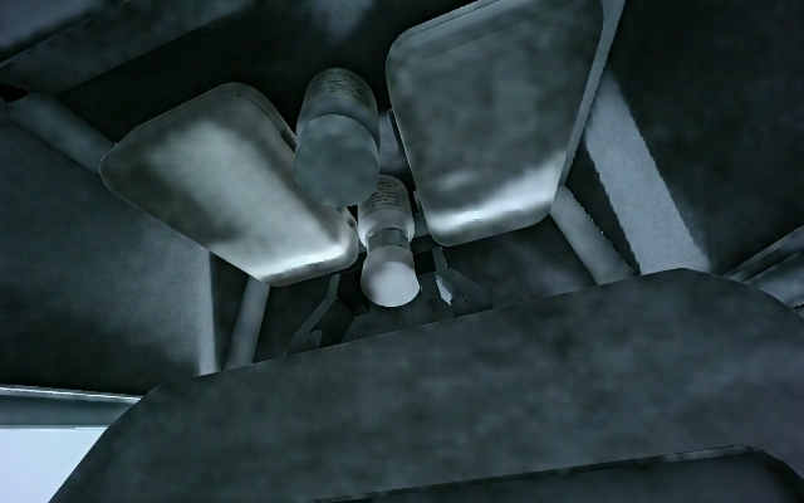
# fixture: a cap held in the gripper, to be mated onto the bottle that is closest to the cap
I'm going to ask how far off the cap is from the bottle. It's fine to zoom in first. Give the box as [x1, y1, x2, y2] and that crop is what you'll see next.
[340, 210, 470, 340]
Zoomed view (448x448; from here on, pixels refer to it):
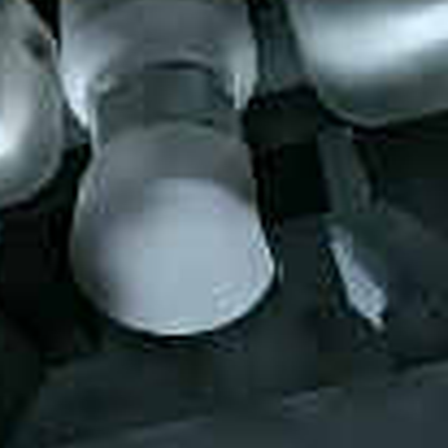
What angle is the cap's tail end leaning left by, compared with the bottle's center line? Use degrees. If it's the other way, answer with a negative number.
+6
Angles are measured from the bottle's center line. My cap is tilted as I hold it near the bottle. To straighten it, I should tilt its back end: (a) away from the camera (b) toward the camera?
a
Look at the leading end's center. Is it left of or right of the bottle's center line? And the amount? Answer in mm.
right, 1 mm
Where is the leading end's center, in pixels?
x=175, y=202
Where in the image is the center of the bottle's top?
x=169, y=167
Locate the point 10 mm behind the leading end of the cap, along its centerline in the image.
x=173, y=243
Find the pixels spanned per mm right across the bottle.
6.4
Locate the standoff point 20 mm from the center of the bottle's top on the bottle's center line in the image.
x=180, y=280
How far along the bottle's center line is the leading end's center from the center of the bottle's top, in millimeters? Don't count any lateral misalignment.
5 mm
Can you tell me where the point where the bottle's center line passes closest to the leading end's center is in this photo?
x=172, y=196
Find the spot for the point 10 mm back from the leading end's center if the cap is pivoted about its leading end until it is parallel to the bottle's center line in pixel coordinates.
x=181, y=258
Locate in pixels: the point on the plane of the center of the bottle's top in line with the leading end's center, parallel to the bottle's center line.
x=172, y=173
